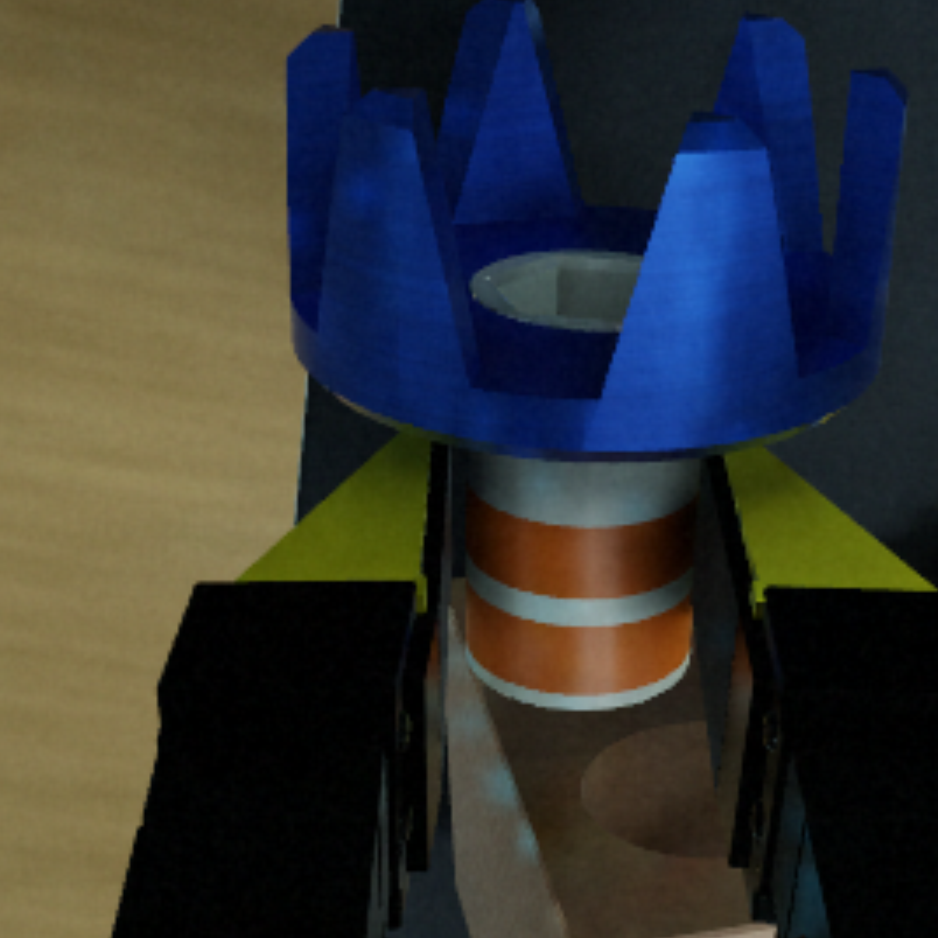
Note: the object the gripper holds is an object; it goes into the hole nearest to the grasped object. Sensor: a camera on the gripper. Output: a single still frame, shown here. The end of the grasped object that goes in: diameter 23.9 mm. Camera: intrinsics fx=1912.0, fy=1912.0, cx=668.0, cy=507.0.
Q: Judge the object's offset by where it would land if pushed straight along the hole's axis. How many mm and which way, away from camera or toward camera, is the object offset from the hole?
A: 2 mm toward the camera.
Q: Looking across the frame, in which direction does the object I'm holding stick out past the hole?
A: To the left.
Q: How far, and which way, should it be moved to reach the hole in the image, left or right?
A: 14 mm right
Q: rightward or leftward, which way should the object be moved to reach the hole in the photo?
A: rightward
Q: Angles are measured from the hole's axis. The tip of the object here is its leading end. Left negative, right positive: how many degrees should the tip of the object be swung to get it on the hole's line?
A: 3.1°
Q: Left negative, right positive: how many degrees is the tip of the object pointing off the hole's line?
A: -3.1°
